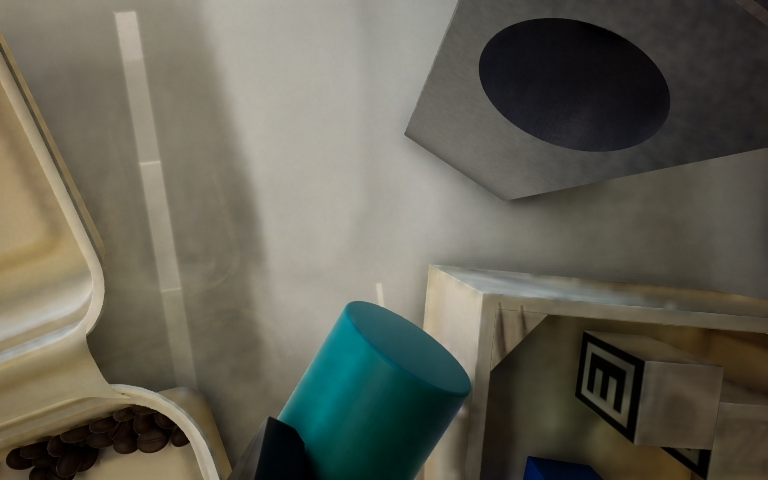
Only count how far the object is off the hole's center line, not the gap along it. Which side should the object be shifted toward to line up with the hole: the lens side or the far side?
the lens side

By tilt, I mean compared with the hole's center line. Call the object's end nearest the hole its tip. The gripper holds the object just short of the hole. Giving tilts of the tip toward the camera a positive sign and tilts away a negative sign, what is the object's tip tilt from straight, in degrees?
+4°

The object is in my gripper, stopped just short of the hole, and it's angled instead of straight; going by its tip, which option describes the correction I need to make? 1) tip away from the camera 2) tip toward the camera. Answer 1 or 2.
1

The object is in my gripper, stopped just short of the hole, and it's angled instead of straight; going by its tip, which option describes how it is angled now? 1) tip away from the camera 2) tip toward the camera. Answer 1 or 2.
2
